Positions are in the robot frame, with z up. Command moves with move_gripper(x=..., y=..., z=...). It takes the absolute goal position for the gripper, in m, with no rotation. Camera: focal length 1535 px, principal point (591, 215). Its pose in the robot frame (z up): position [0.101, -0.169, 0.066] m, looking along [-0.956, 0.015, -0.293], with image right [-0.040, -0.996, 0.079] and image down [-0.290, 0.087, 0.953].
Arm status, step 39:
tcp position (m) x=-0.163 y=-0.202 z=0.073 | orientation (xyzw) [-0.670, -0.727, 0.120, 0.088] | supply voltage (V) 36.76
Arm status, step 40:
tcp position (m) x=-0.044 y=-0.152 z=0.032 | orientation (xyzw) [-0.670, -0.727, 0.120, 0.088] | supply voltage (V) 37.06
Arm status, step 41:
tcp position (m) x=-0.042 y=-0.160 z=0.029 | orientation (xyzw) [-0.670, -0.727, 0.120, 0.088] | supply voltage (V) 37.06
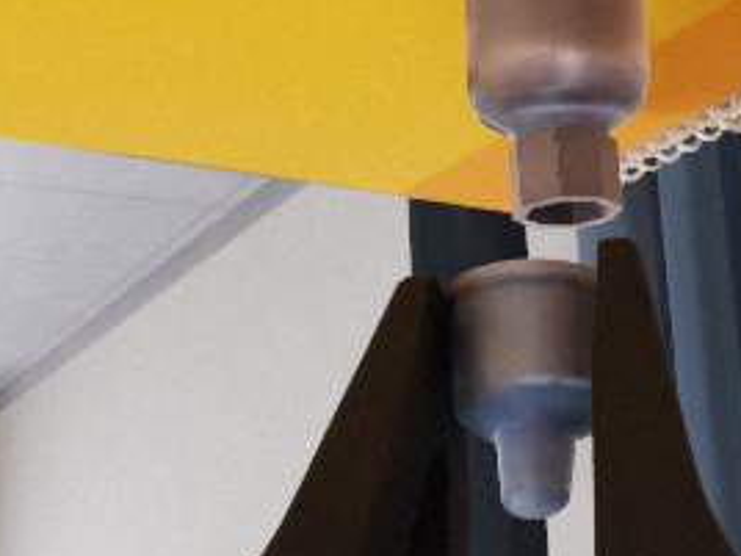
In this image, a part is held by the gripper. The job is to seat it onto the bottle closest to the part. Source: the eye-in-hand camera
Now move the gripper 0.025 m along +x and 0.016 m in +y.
move_gripper(x=-0.017, y=-0.144, z=0.029)
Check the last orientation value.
[-0.670, -0.727, 0.120, 0.088]
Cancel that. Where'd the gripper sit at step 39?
x=-0.163 y=-0.202 z=0.073
